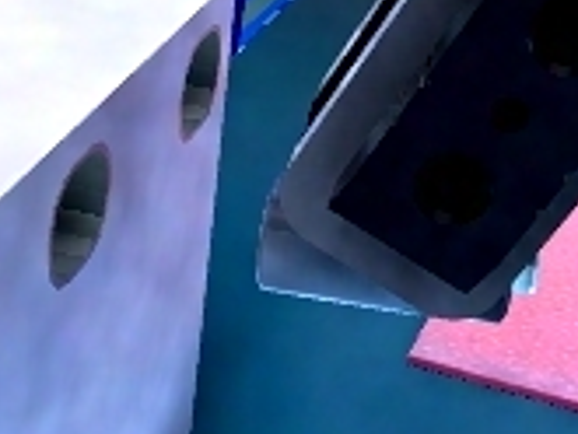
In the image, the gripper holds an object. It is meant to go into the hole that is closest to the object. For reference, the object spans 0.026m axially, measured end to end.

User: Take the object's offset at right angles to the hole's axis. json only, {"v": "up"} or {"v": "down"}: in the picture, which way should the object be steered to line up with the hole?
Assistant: {"v": "down"}
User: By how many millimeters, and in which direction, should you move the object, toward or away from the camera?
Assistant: 1.7 mm toward the camera
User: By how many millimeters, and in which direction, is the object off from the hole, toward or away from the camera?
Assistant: 1.7 mm away from the camera
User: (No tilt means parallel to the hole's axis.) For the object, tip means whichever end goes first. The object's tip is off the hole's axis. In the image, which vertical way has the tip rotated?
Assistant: Down
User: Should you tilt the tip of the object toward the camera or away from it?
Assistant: away
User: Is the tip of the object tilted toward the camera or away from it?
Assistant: toward
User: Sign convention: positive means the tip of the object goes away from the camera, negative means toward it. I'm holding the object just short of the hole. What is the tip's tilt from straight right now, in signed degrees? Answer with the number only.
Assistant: -4
